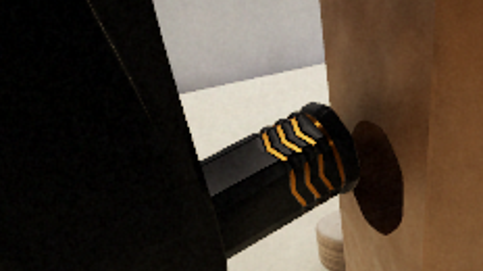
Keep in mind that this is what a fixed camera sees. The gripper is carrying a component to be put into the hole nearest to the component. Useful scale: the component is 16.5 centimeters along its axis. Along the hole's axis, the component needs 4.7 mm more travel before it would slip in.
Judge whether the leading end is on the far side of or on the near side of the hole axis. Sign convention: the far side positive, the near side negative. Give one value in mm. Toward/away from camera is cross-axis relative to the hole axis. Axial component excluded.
5
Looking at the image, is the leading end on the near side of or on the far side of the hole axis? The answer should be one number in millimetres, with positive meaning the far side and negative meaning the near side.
5
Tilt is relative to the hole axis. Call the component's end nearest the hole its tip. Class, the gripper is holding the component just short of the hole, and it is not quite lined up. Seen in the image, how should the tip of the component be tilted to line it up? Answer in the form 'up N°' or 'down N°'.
down 13°
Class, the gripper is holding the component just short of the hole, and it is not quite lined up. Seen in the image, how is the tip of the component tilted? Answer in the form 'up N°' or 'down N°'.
up 13°
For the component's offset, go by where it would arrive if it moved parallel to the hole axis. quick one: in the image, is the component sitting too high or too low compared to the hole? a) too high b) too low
a
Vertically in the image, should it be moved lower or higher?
Lower
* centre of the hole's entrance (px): (373, 180)
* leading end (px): (335, 145)
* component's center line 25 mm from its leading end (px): (233, 202)
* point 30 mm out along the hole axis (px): (234, 219)
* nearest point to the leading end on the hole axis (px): (353, 186)
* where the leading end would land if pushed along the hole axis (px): (354, 141)
